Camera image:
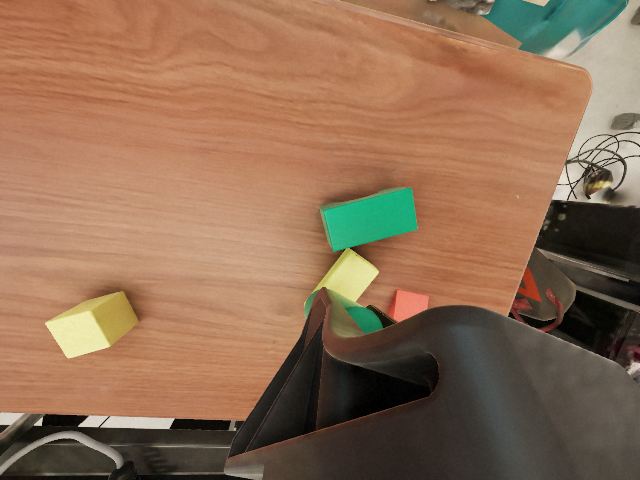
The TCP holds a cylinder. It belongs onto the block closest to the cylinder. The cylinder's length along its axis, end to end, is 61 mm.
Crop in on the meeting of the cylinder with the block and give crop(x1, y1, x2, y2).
crop(210, 180, 430, 400)
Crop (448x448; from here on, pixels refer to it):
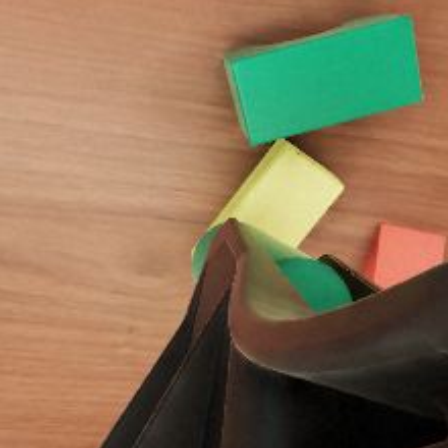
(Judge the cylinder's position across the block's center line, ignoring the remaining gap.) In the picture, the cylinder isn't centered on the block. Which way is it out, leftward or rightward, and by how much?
Leftward, 16.2 mm
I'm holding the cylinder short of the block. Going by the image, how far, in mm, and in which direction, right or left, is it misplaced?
16.2 mm, left
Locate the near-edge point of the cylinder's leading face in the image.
(218, 223)
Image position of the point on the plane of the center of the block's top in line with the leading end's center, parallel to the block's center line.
(229, 249)
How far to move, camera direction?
3.4 mm toward the camera.
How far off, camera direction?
3.4 mm too far from the camera.
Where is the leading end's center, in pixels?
(231, 262)
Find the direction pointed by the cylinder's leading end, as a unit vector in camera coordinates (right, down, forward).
[-0.23, 0.04, 0.97]
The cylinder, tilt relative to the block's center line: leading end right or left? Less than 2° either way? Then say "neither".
Left
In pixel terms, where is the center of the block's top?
(268, 229)
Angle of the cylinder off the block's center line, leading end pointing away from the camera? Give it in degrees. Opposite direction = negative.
13
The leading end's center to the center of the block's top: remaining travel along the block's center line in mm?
9.4 mm
